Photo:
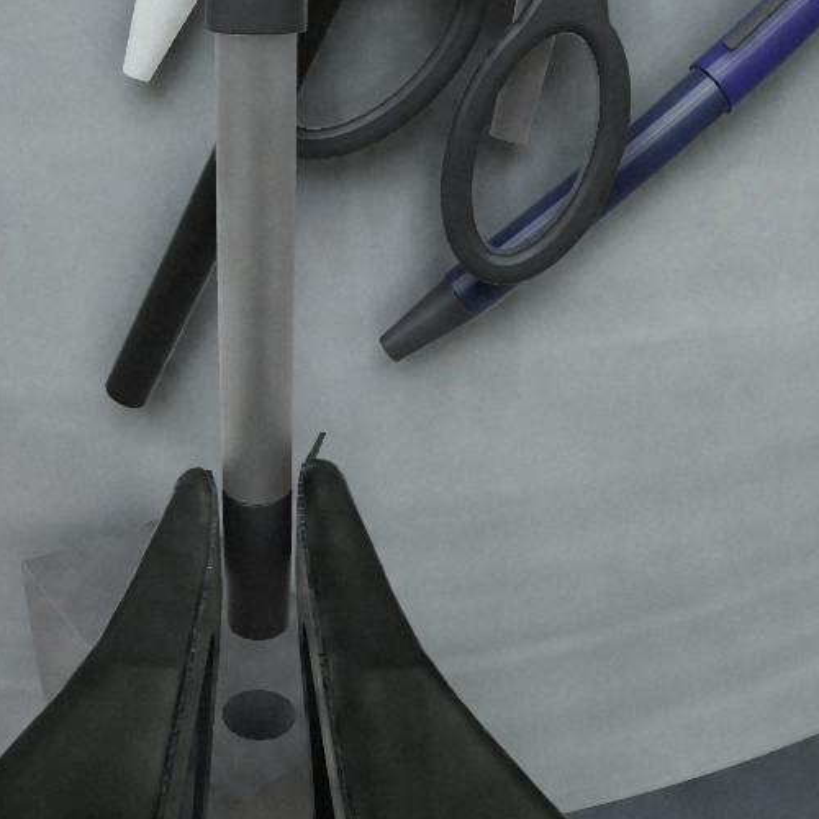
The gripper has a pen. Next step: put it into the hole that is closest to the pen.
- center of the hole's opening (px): (259, 714)
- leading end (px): (258, 619)
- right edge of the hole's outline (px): (296, 714)
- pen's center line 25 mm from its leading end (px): (257, 476)
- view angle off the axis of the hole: 42°
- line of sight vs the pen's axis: 45°
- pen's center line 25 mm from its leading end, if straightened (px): (260, 470)
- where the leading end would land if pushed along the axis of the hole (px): (257, 732)
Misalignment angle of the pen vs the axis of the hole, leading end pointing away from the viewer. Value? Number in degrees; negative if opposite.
3
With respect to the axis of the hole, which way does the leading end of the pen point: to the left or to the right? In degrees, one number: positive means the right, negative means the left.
1
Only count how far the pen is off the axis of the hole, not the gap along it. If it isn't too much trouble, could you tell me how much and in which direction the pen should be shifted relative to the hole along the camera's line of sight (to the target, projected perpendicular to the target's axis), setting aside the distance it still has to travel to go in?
4.0 mm away from the camera
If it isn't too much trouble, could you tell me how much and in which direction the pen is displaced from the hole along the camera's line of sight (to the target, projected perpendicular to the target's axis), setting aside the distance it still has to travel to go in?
4.0 mm toward the camera
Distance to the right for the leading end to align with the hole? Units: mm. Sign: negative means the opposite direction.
0.2
